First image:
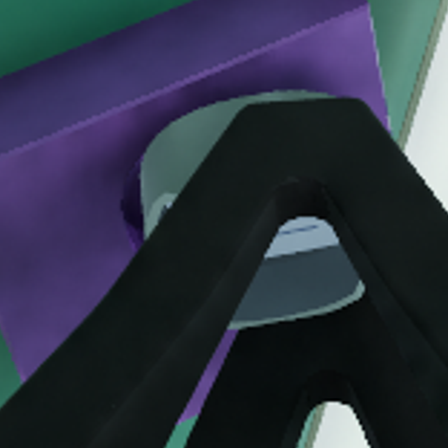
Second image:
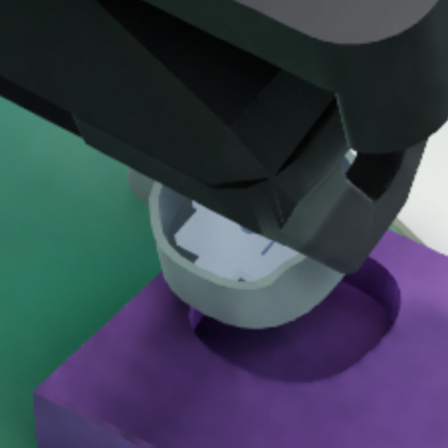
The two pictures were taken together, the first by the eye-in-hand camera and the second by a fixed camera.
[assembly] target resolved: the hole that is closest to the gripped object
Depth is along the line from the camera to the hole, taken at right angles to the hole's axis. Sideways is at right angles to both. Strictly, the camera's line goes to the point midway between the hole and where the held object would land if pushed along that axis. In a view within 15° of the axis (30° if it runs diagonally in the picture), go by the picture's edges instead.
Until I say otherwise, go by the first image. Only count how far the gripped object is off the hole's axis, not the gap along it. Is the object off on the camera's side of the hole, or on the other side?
the camera's side
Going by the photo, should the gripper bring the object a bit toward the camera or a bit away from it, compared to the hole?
A bit away from the camera, 6 mm.
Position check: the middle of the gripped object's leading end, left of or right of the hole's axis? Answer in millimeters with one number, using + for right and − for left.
3
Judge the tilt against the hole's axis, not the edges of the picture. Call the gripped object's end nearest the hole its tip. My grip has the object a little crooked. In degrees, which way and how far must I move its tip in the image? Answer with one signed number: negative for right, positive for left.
14°
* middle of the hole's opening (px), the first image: [235, 184]
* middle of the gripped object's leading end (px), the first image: [259, 170]
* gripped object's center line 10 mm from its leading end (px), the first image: [271, 234]
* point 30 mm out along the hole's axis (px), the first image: [332, 371]
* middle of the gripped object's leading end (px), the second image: [265, 242]
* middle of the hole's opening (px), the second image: [297, 304]
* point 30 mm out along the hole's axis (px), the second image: [311, 129]
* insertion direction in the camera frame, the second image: [-0.13, 0.68, 0.72]
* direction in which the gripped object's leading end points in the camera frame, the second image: [-0.01, 0.53, 0.85]
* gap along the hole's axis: 6 mm
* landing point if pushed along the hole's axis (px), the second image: [263, 275]
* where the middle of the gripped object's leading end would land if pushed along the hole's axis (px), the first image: [242, 138]
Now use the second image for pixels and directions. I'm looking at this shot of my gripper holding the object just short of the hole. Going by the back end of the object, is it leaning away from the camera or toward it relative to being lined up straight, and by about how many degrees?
Toward the camera, 12°
